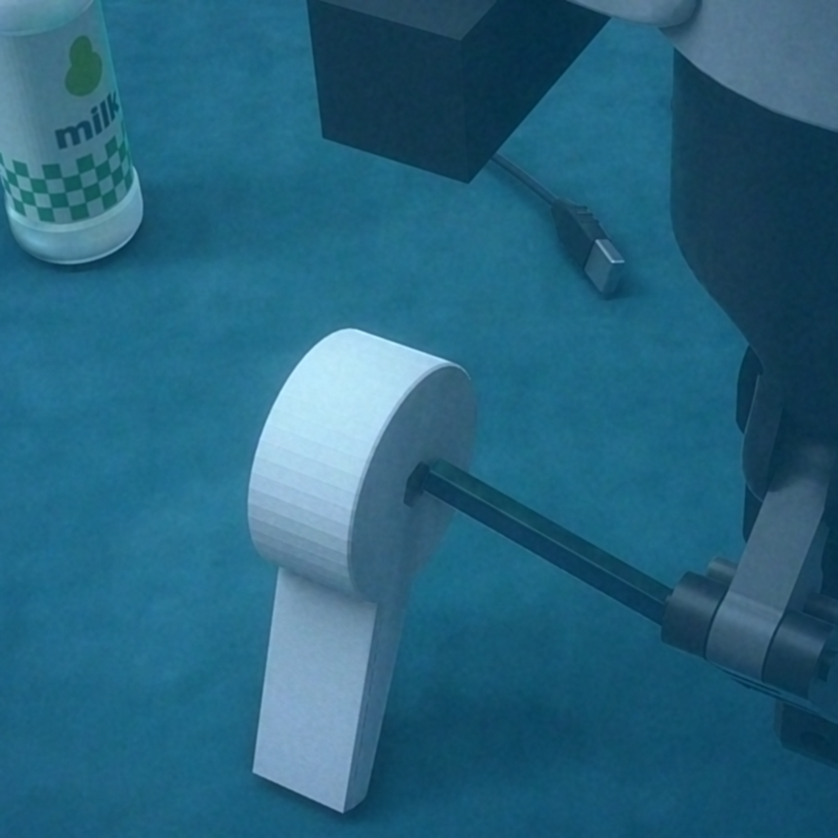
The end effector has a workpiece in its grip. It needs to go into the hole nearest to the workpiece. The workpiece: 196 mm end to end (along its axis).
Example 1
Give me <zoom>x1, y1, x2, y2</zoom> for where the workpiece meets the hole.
<zoom>320, 370, 540, 590</zoom>
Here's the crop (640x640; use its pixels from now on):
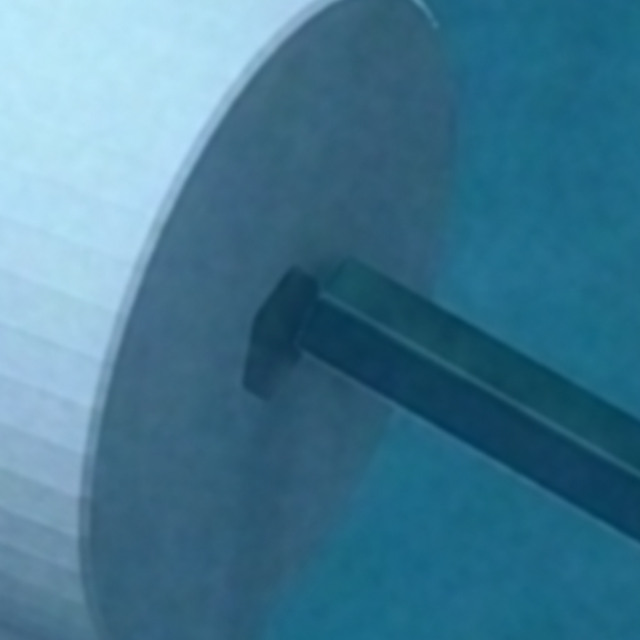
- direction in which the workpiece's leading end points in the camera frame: [-0.85, -0.48, 0.21]
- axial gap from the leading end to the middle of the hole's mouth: 2.2 mm
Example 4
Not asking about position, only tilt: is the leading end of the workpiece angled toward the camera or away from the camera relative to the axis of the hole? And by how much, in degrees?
toward, 11.7°
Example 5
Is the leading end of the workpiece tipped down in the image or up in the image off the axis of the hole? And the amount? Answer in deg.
up, 9.2°
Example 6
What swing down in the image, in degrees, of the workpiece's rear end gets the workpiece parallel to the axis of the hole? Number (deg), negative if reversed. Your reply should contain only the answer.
-9.2
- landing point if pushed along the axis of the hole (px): (297, 293)
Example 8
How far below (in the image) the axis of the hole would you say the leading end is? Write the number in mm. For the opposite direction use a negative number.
-3.1
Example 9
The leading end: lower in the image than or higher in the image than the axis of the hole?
higher
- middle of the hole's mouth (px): (280, 333)
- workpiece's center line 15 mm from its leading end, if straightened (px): (510, 372)
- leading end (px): (324, 303)
